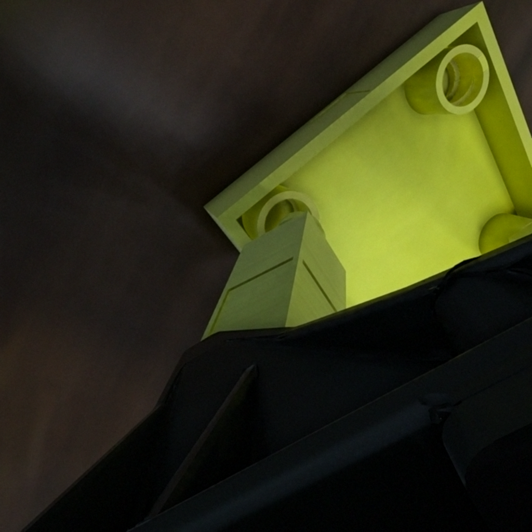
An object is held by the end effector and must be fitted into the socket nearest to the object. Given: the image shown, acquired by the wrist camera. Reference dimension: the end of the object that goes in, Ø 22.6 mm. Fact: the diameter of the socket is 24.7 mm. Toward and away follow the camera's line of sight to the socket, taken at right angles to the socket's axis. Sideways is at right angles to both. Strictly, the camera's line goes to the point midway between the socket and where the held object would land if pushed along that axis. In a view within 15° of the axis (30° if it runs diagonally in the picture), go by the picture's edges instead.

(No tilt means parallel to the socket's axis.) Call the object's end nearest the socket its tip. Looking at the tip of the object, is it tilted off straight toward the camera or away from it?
Away

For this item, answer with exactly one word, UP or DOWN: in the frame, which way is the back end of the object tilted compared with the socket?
DOWN

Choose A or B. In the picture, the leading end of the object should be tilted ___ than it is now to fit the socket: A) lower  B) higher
A
